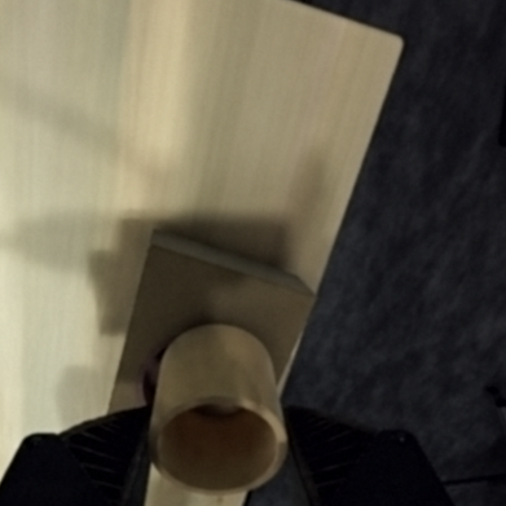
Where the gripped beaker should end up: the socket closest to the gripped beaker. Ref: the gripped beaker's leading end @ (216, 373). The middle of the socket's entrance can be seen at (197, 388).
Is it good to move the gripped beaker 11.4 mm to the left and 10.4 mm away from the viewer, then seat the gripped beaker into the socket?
No. Swing the gripped beaker's back end 6° to the right and 6° toward the viewer, pivoting on its leading end. Then make that move, and slide it straight in.
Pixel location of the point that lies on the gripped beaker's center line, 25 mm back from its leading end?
(216, 403)
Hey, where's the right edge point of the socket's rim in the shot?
(250, 380)
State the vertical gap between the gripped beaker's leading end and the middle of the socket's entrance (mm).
4.9
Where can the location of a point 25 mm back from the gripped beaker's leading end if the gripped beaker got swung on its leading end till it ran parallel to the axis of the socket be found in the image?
(221, 397)
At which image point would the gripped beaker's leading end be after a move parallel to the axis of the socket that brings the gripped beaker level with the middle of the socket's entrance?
(215, 368)
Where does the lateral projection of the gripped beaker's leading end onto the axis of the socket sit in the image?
(197, 393)
